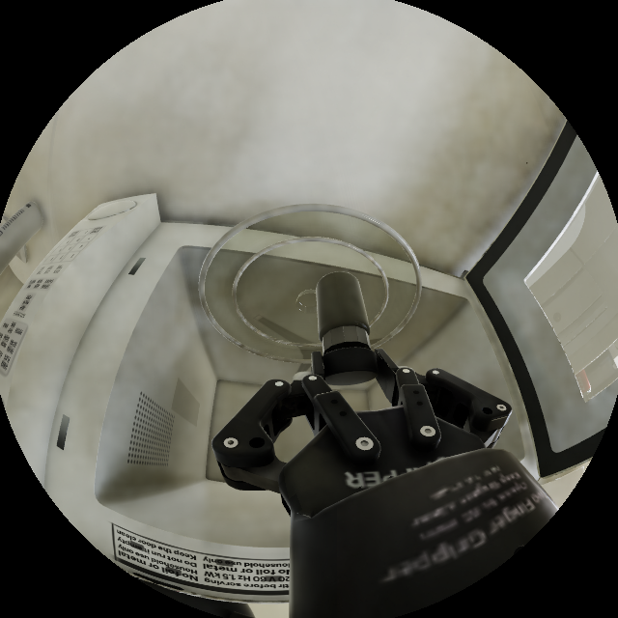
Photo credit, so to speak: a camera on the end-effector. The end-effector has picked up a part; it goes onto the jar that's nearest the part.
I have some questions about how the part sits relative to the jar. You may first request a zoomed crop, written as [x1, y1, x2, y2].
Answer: [290, 300, 390, 400]
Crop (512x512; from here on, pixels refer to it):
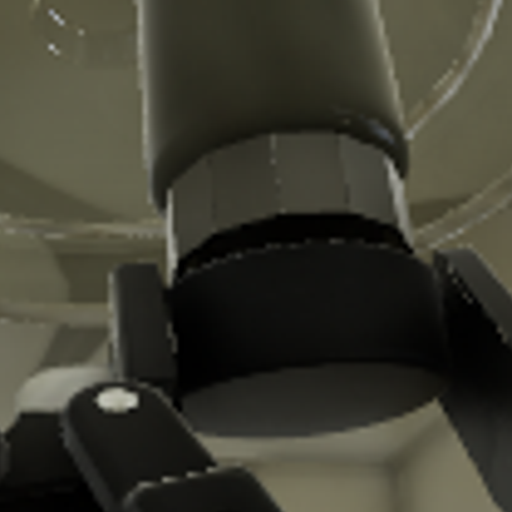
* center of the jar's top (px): [293, 275]
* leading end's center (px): [296, 295]
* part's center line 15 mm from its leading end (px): [305, 392]
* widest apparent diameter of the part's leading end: 285 px
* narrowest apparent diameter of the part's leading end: 100 px
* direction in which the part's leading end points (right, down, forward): [-0.02, -0.83, 0.55]
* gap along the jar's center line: 3 mm
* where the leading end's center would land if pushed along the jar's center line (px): [294, 280]
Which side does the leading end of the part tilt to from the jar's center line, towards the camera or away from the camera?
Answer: towards
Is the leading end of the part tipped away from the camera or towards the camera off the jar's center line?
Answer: towards
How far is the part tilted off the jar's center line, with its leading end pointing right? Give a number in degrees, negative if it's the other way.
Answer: +1
